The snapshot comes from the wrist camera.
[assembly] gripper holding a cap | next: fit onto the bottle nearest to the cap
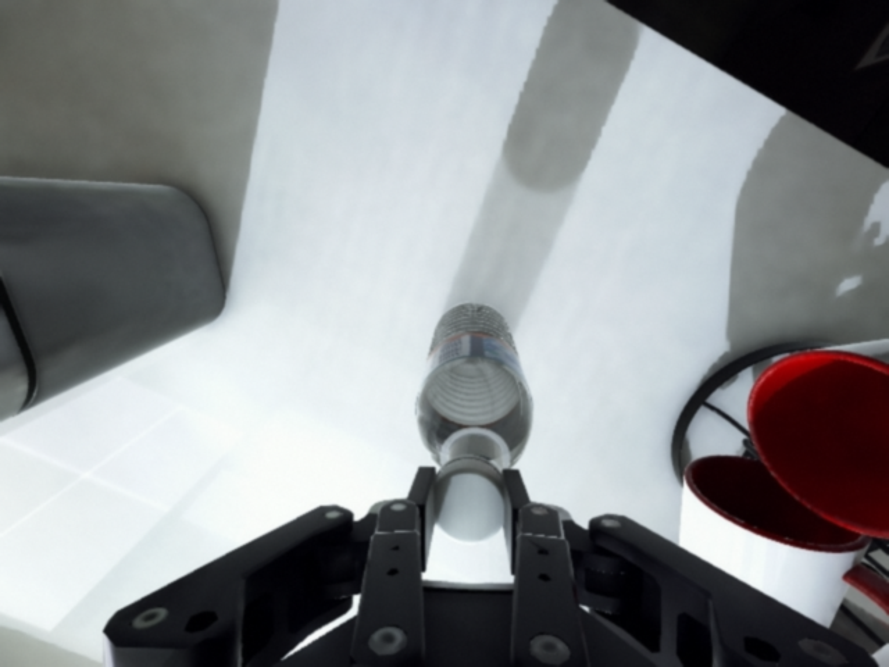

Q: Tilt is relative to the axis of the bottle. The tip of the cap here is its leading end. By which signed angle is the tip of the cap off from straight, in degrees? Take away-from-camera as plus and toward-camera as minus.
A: +15°
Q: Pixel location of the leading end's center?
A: (469, 490)
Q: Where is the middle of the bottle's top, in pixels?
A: (475, 459)
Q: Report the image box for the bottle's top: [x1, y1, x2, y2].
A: [440, 428, 510, 488]
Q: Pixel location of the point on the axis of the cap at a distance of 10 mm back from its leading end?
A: (468, 501)
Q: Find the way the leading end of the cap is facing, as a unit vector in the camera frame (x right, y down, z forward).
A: [0.09, -0.05, 1.00]
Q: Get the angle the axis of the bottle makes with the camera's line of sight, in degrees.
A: 35
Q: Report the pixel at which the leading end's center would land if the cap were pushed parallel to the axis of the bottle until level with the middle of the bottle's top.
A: (469, 460)
